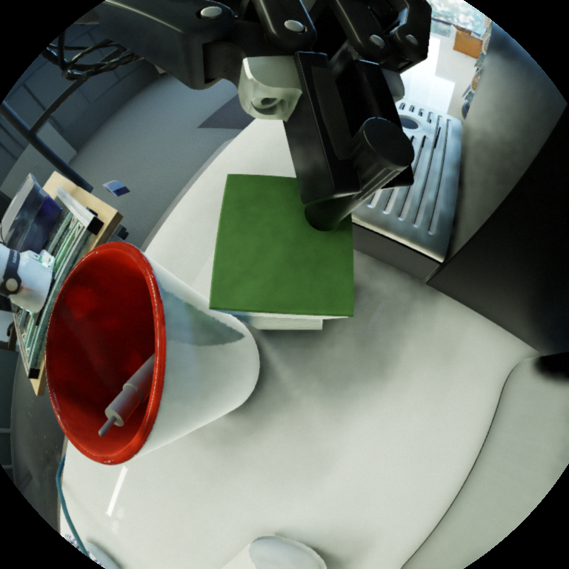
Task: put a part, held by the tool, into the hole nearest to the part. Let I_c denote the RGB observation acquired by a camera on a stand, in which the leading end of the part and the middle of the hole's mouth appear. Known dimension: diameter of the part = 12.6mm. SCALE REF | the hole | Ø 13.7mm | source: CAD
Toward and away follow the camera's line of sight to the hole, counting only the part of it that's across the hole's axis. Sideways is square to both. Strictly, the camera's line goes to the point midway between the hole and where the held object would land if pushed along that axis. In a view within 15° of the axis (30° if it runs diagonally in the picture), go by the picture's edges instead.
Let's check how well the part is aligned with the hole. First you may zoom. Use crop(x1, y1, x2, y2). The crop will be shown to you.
crop(270, 110, 420, 260)
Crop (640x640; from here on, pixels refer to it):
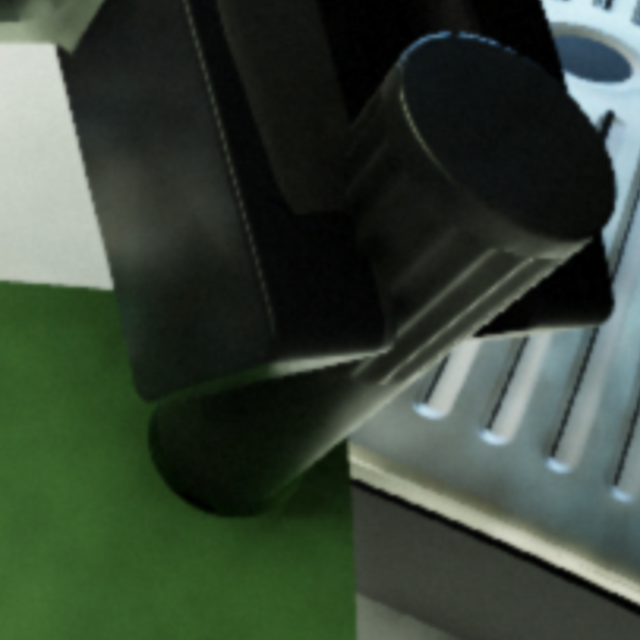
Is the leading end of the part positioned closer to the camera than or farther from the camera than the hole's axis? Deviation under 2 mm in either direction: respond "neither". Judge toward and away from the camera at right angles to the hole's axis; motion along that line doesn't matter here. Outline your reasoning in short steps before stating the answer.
Leading end at (230, 432), hole at (228, 443)
Gap along the axis ≈ 1.6 mm
Pushed straight in, it lands at (225, 440)
Its miss has a component of 1.4 px farther from the camera
Scale that way ≈ 10.08 px/mm
Offset = 1.4 / 10.08 = 0.1 mm
So: neither
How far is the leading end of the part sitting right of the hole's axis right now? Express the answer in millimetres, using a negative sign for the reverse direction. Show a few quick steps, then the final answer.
Leading end at (230, 432), hole at (228, 443)
Gap along the axis ≈ 1.6 mm
Pushed straight in, it lands at (225, 440)
Its miss has a component of 3.5 px left
Scale that way ≈ 11.94 px/mm
Offset = 3.5 / 11.94 = 0.3 mm
So: -0.3
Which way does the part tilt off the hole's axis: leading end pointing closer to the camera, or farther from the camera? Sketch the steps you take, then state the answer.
If it were straight, the part would be seen about 31° from end-on
It's seen about 30° from end-on
Its tail end leans 31 - 30 = 1° closer to the camera, so its leading end points farther from the camera
So: Farther
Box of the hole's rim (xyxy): [147, 374, 305, 517]
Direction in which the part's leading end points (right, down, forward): [-0.18, 0.07, 0.98]
